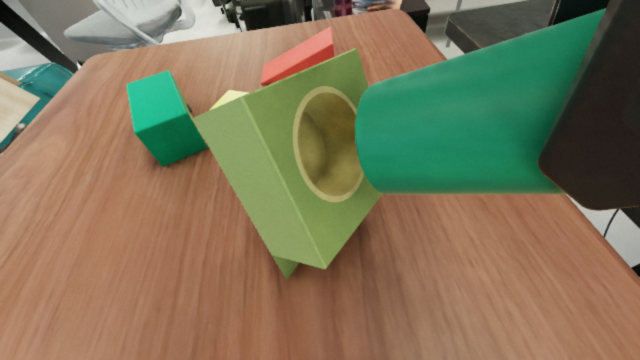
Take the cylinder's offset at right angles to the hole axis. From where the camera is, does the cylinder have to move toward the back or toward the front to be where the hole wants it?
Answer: front
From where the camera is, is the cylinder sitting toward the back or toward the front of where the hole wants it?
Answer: back
